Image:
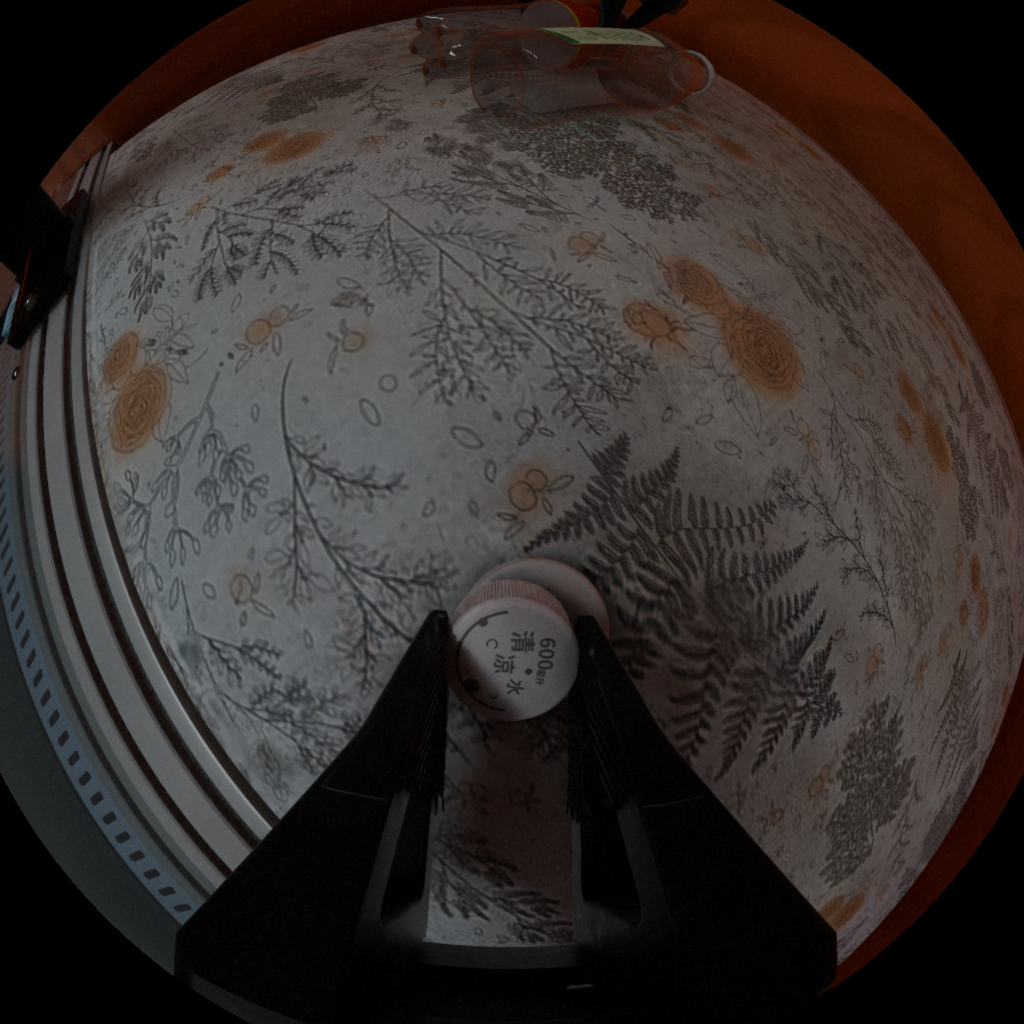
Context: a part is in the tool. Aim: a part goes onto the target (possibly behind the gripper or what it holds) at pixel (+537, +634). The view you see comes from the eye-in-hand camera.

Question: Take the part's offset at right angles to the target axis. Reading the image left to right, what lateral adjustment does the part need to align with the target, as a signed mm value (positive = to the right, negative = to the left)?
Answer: +7.2 mm

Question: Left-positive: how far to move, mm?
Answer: -7.2 mm

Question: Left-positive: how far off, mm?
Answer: 7.2 mm

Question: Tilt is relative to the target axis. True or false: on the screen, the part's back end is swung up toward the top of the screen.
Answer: False

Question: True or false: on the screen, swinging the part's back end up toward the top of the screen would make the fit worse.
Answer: False

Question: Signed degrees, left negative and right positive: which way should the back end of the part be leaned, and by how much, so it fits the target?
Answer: +4°
